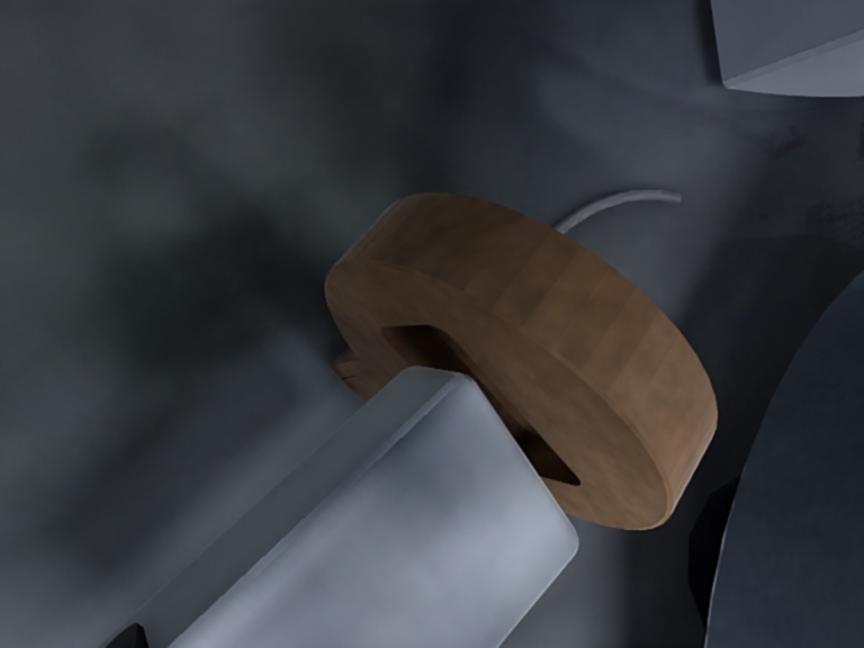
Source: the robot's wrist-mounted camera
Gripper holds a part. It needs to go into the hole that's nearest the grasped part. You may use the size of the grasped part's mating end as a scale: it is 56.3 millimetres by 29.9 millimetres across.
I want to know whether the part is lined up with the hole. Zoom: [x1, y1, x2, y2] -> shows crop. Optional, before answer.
[250, 138, 760, 648]
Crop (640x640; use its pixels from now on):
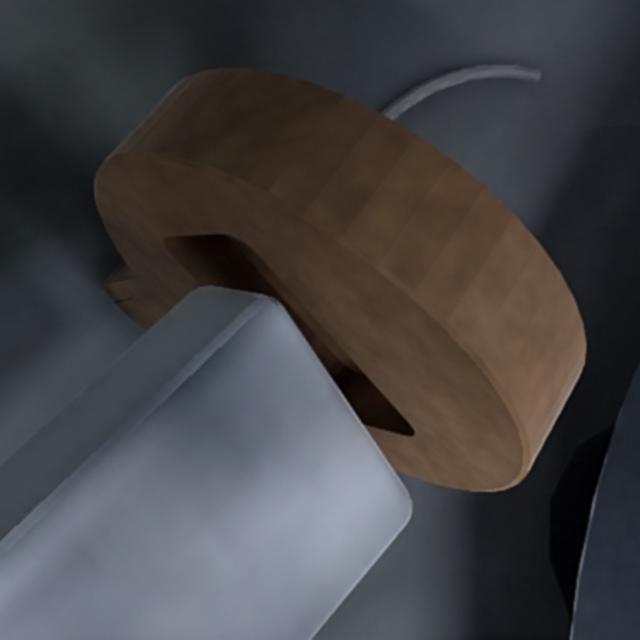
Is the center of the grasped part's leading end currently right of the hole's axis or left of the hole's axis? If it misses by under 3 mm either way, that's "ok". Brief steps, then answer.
Leading end at (313, 389), hole at (287, 337)
Gap along the axis ≈ 5.4 mm
Pushed straight in, it lands at (328, 367)
Its miss has a component of 50.7 px right
Scale that way ≈ 5.13 px/mm
Offset = 50.7 / 5.13 = 9.9 mm
So: right
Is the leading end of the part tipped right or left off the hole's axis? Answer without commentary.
right
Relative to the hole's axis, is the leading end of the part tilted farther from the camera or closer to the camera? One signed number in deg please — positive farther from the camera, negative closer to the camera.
1
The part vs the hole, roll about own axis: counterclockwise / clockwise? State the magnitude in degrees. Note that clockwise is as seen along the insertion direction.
0°
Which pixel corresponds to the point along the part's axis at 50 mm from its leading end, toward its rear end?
(121, 589)
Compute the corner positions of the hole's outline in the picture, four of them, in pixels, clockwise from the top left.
(154, 236), (239, 233), (425, 441), (323, 413)
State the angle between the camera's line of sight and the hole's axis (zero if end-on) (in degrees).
72°
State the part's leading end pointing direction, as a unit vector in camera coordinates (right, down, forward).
[0.70, -0.62, 0.36]
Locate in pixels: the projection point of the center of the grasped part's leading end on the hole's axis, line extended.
(272, 358)
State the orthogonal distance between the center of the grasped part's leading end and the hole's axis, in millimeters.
9.9 mm
